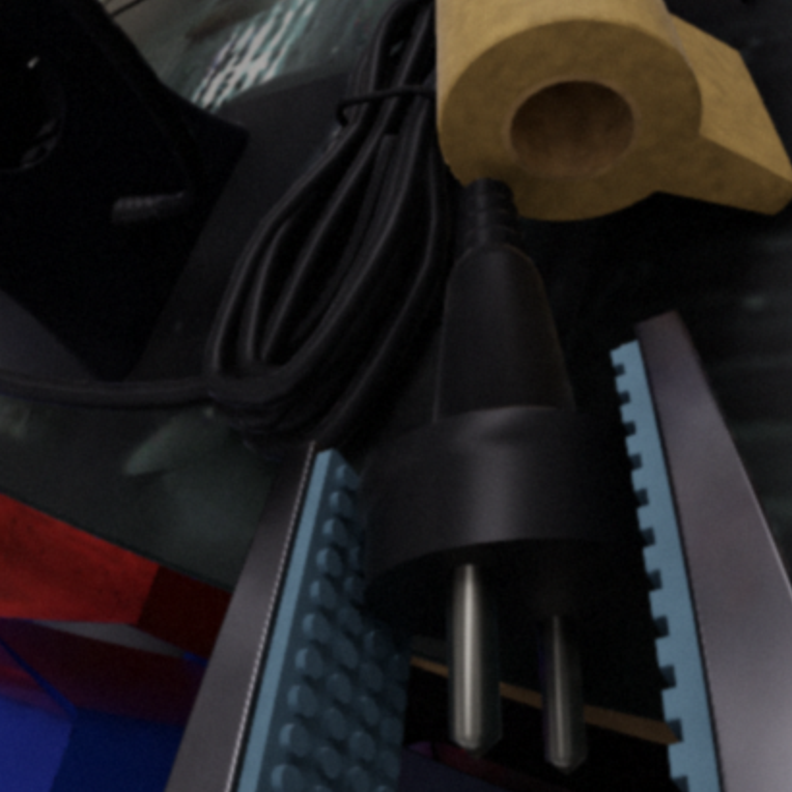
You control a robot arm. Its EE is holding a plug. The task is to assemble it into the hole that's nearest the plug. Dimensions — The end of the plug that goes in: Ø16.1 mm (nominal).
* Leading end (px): [485, 186]
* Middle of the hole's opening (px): [572, 130]
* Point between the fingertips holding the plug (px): [509, 473]
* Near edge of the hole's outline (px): [568, 80]
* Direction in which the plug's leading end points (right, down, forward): [-0.01, -0.76, 0.65]
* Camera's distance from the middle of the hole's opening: 12.0 cm
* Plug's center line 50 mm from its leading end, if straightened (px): [504, 489]
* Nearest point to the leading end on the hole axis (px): [574, 142]
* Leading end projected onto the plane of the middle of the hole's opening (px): [484, 174]
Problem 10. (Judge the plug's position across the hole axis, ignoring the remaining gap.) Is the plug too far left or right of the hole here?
left
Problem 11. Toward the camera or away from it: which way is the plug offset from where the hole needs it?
Away
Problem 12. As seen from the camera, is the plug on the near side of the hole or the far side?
far
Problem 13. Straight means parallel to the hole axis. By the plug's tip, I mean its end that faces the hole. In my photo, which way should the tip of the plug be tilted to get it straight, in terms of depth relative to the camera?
Toward the camera
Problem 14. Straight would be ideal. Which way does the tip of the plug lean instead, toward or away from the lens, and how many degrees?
Away from the lens, 4°
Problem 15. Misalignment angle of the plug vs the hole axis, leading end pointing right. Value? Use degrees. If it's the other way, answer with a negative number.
-1
